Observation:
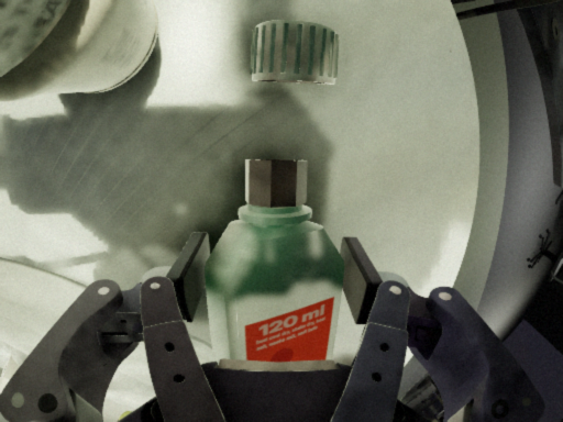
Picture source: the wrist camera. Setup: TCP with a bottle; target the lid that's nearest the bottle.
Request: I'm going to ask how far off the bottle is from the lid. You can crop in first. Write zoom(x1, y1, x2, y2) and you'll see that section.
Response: zoom(90, 40, 440, 390)
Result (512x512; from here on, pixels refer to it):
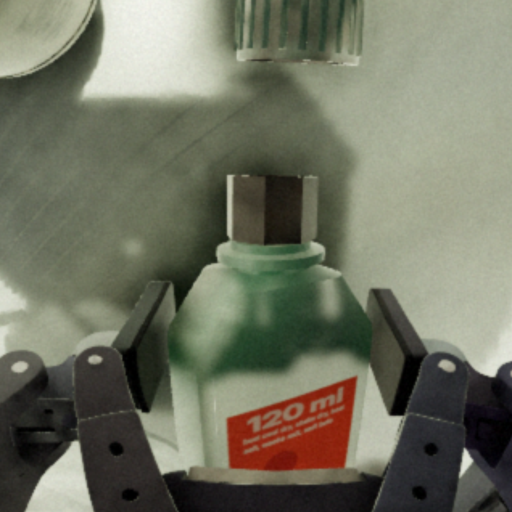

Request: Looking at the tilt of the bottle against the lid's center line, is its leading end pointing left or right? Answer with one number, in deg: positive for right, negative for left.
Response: -1

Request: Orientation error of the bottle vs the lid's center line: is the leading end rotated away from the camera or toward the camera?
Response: Away

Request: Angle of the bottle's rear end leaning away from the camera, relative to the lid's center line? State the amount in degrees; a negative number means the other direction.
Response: -14
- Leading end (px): [272, 175]
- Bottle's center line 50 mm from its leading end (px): [268, 345]
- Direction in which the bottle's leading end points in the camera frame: [0.03, -0.98, -0.20]
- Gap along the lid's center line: 31.1 mm
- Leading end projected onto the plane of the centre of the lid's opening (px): [277, 60]
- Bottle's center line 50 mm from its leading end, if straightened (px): [266, 325]
